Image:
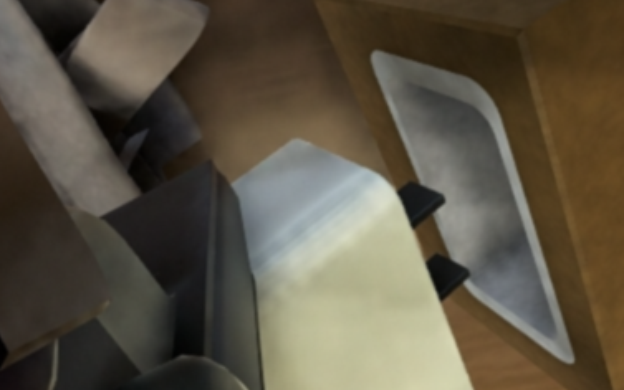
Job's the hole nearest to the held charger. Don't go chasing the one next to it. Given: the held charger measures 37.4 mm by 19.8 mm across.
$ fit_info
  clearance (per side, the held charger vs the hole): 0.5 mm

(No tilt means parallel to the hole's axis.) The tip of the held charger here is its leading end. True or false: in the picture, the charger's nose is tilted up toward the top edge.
True
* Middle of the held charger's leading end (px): (441, 228)
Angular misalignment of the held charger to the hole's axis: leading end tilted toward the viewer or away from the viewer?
Away
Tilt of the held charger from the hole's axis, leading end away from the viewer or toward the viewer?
Away
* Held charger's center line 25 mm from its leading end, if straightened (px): (279, 345)
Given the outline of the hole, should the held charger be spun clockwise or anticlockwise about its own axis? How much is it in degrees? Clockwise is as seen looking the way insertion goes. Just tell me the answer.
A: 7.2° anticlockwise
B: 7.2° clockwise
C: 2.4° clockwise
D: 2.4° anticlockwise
D
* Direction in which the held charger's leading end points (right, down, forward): [0.76, -0.58, 0.28]
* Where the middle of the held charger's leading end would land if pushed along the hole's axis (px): (475, 204)
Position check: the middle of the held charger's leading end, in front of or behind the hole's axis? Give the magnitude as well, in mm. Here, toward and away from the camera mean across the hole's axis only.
In front, 2.3 mm
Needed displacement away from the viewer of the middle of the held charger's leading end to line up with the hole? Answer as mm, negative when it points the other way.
2.3
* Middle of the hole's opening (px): (473, 212)
